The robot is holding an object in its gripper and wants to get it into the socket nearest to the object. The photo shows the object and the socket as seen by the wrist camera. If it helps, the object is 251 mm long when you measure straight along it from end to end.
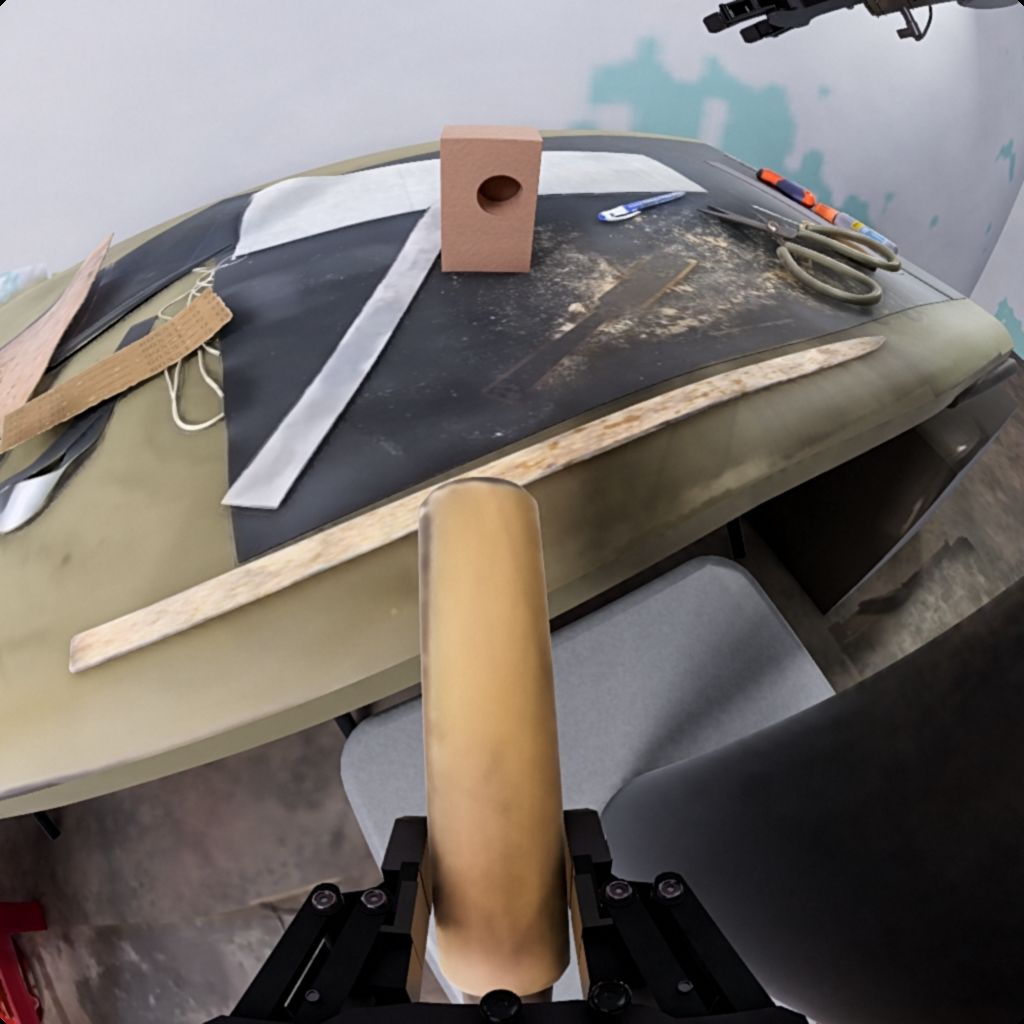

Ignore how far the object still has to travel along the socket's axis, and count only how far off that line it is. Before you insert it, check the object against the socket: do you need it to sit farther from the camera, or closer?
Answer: Farther
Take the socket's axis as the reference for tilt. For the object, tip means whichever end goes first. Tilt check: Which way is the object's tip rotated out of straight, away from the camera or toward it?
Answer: The tip is rotated 9° toward the camera.
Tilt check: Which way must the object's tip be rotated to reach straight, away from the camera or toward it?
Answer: The tip must be rotated 9° away from the camera.
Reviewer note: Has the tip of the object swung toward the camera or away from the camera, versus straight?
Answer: The tip has swung 9° toward the camera.
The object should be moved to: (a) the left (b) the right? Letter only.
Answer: b
